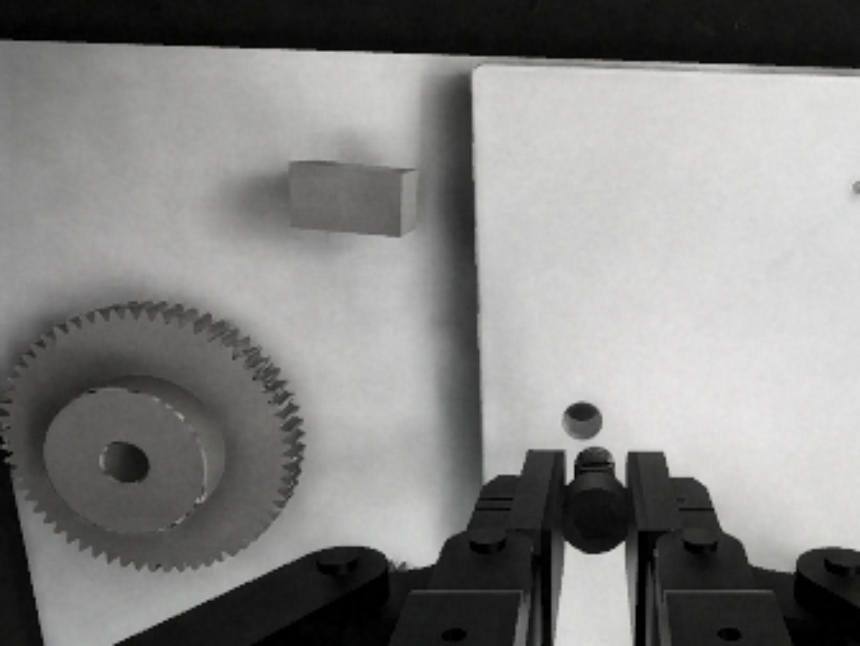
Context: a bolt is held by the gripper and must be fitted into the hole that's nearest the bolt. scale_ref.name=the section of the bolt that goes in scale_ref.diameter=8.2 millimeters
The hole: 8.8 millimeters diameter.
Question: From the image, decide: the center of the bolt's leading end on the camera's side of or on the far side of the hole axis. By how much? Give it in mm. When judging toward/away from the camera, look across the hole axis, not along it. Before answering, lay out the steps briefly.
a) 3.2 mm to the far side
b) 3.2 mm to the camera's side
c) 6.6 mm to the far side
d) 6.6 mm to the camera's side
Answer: Leading end at (594, 464), hole at (581, 421)
Gap along the axis ≈ 18.5 mm
Pushed straight in, it lands at (593, 434)
Its miss has a component of 13.5 px away from the camera
Scale that way ≈ 4.18 px/mm
Offset = 13.5 / 4.18 = 3.2 mm
So: a

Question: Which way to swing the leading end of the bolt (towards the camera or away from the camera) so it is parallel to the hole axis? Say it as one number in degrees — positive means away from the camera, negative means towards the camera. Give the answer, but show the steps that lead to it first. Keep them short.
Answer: If it were straight, the bolt would be seen about 21° from end-on
It's seen about 21° from end-on
Its back end leans 21 - 21 = 0°
So: 0

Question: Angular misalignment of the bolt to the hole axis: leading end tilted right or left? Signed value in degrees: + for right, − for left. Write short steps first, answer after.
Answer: Leading end at (594, 464)
20 mm back along its center line: (595, 503)
If it were straight, that would be at (595, 503)
The difference has a component of 0.5 px left
At about 5.43 px/mm, that's 0.5 / 5.43 = 0.1 mm
Its back end leans asin(0.1 / 20) = 0° that way
So: 0
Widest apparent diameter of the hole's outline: 40 px
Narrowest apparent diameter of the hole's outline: 37 px
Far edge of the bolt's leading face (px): (594, 483)
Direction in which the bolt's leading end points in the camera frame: [-0.06, -0.28, 0.96]
